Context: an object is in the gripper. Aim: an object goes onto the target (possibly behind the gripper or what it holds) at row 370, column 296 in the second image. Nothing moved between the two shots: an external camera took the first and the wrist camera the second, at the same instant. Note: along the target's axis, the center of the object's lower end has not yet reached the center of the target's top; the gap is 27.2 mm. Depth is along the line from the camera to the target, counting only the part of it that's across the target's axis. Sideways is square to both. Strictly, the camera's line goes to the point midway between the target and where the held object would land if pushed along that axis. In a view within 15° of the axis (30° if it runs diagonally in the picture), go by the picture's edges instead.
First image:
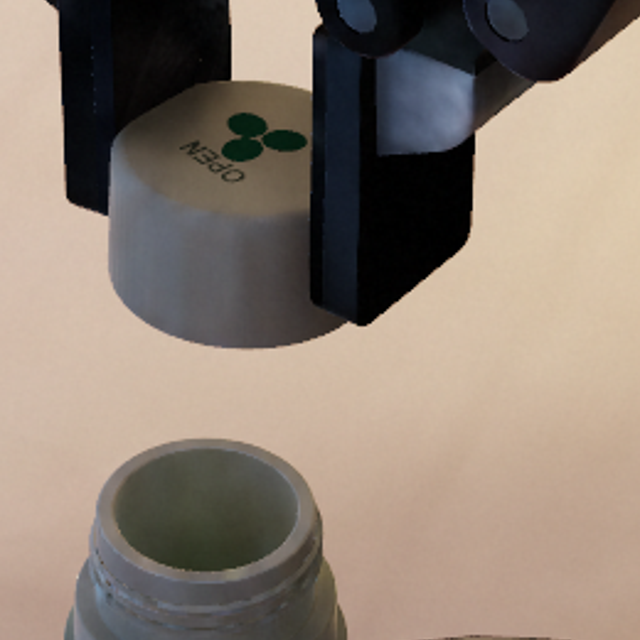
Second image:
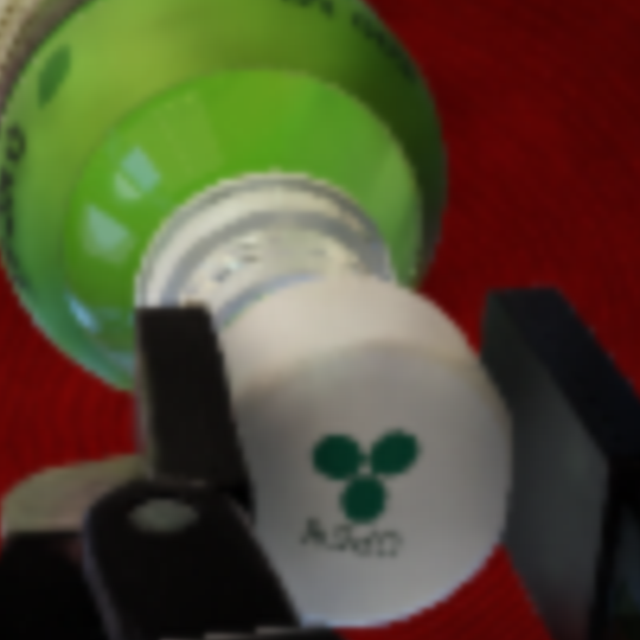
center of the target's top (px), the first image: (206, 508)
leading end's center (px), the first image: (243, 277)
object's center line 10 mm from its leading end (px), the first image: (245, 202)
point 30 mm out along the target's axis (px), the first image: (206, 305)
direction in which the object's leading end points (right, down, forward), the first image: [-0.06, 0.82, 0.56]
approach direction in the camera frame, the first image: [-0.04, 0.77, 0.64]
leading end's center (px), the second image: (333, 415)
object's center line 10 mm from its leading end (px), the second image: (351, 457)
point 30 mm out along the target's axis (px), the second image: (351, 505)
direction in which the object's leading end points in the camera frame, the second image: [0.00, -0.25, 0.97]
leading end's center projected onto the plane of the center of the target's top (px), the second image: (283, 300)
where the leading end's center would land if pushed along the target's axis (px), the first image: (242, 460)

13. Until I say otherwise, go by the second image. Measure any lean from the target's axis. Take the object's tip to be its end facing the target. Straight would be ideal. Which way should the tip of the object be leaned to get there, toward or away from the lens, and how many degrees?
Toward the lens, 6°

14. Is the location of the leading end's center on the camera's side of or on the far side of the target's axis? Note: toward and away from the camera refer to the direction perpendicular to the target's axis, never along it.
camera's side

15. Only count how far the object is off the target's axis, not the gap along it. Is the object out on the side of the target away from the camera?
No
